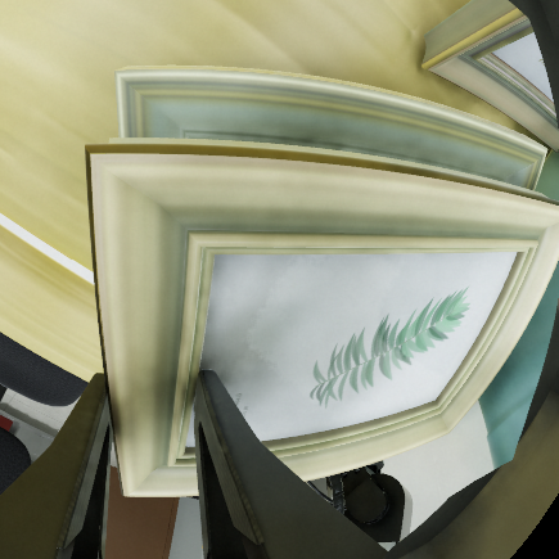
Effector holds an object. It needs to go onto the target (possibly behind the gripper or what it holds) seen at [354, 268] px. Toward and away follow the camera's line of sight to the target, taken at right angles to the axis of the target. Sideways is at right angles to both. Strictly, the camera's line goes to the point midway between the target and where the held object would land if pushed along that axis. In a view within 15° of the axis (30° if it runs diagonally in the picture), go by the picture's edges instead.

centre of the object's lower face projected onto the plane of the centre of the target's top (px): (350, 294)
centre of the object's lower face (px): (368, 345)
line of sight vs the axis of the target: 44 degrees
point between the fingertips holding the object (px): (153, 383)
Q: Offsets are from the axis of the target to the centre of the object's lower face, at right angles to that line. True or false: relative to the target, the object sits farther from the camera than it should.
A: True
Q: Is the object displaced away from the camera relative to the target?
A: Yes
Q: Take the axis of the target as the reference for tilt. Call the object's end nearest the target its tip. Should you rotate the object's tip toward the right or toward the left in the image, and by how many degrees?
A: Toward the right, 13°
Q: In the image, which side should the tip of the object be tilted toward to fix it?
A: Right
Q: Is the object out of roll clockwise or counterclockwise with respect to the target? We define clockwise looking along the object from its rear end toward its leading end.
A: clockwise
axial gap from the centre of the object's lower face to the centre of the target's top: 29.5 mm
